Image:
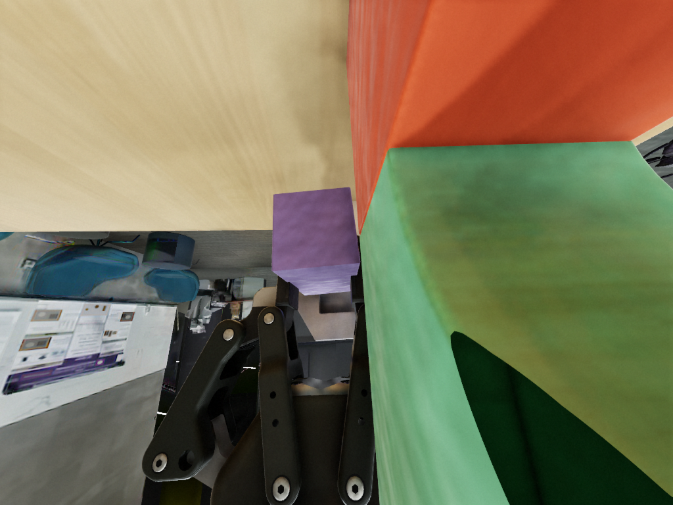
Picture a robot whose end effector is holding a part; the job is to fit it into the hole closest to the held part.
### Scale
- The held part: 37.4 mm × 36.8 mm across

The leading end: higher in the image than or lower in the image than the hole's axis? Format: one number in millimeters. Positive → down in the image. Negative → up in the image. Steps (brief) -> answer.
Leading end at [326, 269], hole at [342, 287]
Gap along the axis ≈ 7.8 mm
Pushed straight in, it lands at [327, 271]
Its miss has a component of 16.2 px up in the image
Scale that way ≈ 1.23 px/mm
Offset = 16.2 / 1.23 = 13.2 mm
Answer: -13.2

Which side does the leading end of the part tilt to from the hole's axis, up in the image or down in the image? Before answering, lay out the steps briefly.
Leading end at [326, 269]
50 mm back along its center line: [319, 246]
If it were straight, that would be at [322, 251]
The difference has a component of 5.1 px up in the image
At about 1.74 px/mm, that's 5.1 / 1.74 = 2.9 mm
Its rear end leans asin(2.9 / 50) = 3° that way, so its leading end points down in the image
Answer: down

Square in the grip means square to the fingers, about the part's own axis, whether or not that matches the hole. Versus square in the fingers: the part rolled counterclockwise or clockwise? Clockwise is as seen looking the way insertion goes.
counterclockwise

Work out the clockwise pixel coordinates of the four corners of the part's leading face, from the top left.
[302, 249], [347, 245], [353, 291], [304, 295]

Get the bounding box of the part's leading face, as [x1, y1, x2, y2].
[302, 245, 353, 295]

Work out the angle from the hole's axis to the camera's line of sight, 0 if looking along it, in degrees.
7°

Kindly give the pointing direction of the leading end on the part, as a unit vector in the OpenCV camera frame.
[0.03, 0.33, 0.94]
